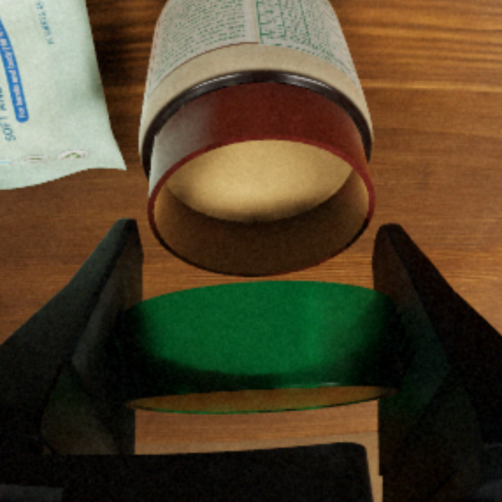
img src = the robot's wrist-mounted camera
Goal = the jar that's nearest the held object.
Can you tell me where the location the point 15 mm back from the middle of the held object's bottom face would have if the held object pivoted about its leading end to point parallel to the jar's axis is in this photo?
(262, 377)
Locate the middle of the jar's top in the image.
(262, 217)
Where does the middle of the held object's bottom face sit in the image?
(259, 321)
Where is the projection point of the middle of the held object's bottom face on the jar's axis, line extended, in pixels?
(269, 303)
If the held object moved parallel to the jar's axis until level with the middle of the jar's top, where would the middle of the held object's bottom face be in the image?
(253, 237)
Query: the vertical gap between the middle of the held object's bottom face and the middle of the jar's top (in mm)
25
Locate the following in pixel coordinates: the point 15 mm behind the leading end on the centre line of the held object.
(261, 381)
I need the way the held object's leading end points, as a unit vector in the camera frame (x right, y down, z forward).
[-0.03, -0.93, 0.38]
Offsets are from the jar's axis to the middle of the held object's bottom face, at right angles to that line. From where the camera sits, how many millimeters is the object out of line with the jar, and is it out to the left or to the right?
3 mm, to the left
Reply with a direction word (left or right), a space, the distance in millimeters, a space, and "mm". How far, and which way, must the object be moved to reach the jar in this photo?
right 3 mm
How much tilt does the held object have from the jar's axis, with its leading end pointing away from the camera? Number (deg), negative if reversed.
-13.6
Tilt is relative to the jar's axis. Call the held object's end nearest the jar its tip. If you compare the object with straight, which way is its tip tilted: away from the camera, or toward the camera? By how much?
Toward the camera, 13.6 degrees
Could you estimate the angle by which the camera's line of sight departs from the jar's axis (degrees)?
52.7
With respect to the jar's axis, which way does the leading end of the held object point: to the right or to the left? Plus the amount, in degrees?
1.1° right
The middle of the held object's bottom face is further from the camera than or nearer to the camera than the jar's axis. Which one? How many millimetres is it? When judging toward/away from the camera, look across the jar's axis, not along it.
9 mm further
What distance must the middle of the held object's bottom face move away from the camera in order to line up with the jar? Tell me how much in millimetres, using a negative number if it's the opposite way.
-9
